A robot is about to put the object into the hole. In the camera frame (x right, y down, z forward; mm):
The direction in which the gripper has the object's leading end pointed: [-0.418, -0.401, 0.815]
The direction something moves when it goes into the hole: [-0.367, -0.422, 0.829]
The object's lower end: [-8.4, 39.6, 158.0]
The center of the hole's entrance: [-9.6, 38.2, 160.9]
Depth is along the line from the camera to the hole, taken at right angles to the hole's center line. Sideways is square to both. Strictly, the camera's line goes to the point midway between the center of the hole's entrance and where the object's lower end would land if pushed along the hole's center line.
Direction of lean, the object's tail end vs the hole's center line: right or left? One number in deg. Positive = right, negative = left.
3
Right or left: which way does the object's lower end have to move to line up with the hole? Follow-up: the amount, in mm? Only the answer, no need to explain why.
0.0 mm
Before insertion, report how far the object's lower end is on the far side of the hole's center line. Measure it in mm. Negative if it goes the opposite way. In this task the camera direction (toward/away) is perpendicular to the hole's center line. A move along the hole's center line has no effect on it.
0.0
